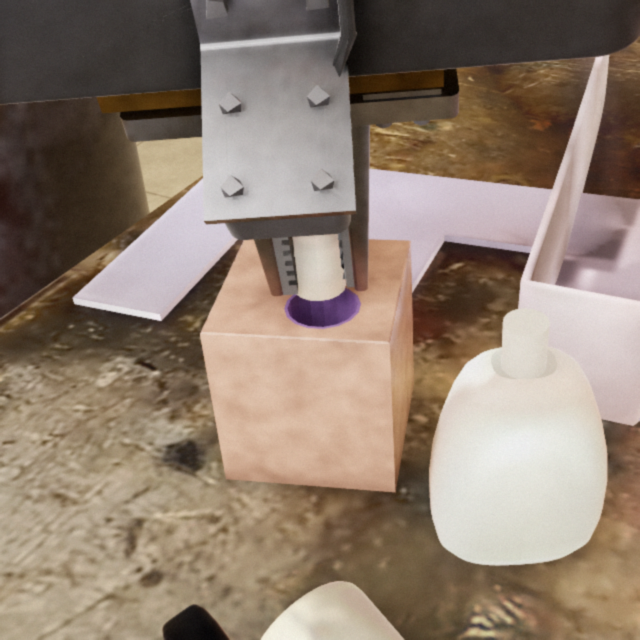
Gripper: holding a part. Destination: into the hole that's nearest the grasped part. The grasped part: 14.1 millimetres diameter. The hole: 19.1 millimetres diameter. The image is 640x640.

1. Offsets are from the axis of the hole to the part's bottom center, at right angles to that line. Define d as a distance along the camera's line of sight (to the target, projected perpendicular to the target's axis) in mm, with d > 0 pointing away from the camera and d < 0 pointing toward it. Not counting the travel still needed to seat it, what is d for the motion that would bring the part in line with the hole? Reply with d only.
-2
